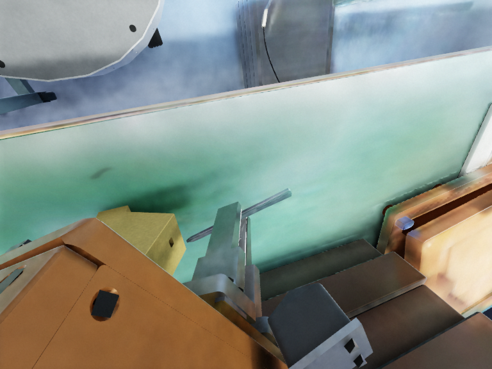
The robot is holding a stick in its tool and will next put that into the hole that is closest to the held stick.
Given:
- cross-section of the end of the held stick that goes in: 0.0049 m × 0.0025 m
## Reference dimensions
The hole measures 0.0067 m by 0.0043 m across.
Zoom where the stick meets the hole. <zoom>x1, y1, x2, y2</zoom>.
<zoom>130, 210, 230, 310</zoom>
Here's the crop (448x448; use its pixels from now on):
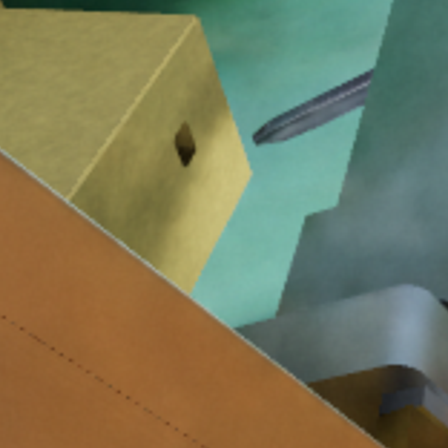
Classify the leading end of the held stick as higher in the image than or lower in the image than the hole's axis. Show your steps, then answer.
Leading end at (255, 140), hole at (185, 144)
Gap along the axis ≈ 8.1 mm
Pushed straight in, it lands at (208, 137)
Its miss has a component of 8.9 px toward the top of the picture
Scale that way ≈ 6.66 px/mm
Offset = 8.9 / 6.66 = 1.3 mm
Final answer: higher
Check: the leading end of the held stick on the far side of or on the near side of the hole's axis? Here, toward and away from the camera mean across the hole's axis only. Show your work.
Leading end at (255, 140), hole at (185, 144)
Gap along the axis ≈ 8.1 mm
Pushed straight in, it lands at (208, 137)
Its miss has a component of 22.2 px to the far side
Scale that way ≈ 3.19 px/mm
Offset = 22.2 / 3.19 = 7.0 mm
Final answer: far side
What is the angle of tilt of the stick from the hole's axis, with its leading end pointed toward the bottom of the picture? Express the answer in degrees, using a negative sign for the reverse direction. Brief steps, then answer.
Leading end at (255, 140)
20 mm back along its center line: (364, 87)
If it were straight, that would be at (375, 147)
The difference has a component of 58.9 px toward the top of the picture
At about 6.61 px/mm, that's 58.9 / 6.61 = 8.9 mm
Its tail end leans asin(8.9 / 20) = 26° that way, so its leading end points toward the bottom of the picture
Final answer: 26
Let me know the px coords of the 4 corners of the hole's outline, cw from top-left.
(185, 118), (197, 149), (184, 170), (172, 139)
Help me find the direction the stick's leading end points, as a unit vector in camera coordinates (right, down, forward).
[-0.89, 0.44, 0.12]
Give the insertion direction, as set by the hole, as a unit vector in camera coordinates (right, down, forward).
[-0.98, -0.01, 0.18]
